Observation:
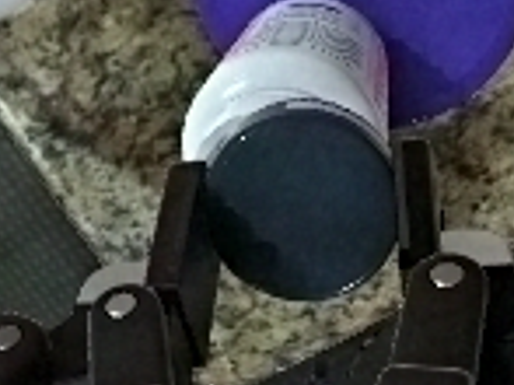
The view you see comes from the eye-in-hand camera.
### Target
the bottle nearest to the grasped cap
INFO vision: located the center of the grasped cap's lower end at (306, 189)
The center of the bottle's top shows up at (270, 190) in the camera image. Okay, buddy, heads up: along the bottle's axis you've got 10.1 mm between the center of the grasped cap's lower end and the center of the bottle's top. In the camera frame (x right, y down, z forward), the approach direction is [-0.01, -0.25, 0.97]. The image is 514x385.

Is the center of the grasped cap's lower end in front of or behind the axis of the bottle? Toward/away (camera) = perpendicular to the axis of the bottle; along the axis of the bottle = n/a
In front
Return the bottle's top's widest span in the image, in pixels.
166
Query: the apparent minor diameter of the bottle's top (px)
150
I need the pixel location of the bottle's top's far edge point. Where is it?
(251, 261)
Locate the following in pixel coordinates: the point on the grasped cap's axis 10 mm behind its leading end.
(302, 207)
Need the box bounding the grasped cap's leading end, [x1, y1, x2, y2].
[212, 97, 401, 275]
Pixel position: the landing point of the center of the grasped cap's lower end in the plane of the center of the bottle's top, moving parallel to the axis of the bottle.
(310, 171)
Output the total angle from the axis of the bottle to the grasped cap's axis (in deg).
3
